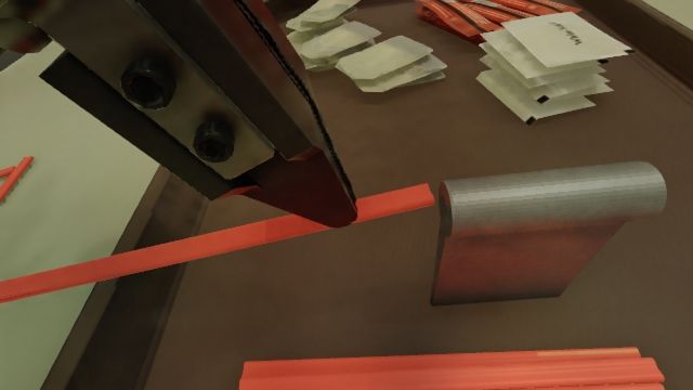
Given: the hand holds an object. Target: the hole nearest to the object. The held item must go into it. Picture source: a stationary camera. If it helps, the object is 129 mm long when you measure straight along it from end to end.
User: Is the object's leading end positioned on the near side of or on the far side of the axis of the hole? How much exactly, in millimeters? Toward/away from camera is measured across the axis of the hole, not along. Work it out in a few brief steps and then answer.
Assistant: Leading end at (430, 193), hole at (444, 209)
Gap along the axis ≈ 3.0 mm
Pushed straight in, it lands at (442, 192)
Its miss has a component of 0.6 px to the far side
Scale that way ≈ 0.86 px/mm
Offset = 0.6 / 0.86 = 0.7 mm
Answer: Far side, 0.7 mm
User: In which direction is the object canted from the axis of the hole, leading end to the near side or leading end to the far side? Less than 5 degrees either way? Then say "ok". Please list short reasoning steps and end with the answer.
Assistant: Leading end at (430, 193)
50 mm back along its center line: (240, 237)
If it were straight, that would be at (240, 212)
The difference has a component of 3.2 px to the near side
At about 1.53 px/mm, that's 3.2 / 1.53 = 2.1 mm
Its rear end leans asin(2.1 / 50) = 2° that way, so its leading end points to the far side
Answer: ok
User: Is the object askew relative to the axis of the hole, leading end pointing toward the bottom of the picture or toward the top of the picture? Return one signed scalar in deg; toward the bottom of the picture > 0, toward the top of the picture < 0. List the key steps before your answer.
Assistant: Leading end at (430, 193)
50 mm back along its center line: (240, 237)
If it were straight, that would be at (240, 212)
The difference has a component of 24.4 px toward the bottom of the picture
At about 3.82 px/mm, that's 24.4 / 3.82 = 6.4 mm
Its rear end leans asin(6.4 / 50) = 7° that way, so its leading end points toward the top of the picture
Answer: -7
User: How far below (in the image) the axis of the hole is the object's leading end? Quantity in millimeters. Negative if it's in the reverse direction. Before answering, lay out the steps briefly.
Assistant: Leading end at (430, 193), hole at (444, 209)
Gap along the axis ≈ 3.0 mm
Pushed straight in, it lands at (442, 192)
Its miss has a component of 16.9 px toward the top of the picture
Scale that way ≈ 3.96 px/mm
Offset = 16.9 / 3.96 = 4.3 mm
Answer: -4.3
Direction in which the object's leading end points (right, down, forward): [0.97, -0.22, -0.02]
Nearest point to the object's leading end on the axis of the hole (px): (432, 210)
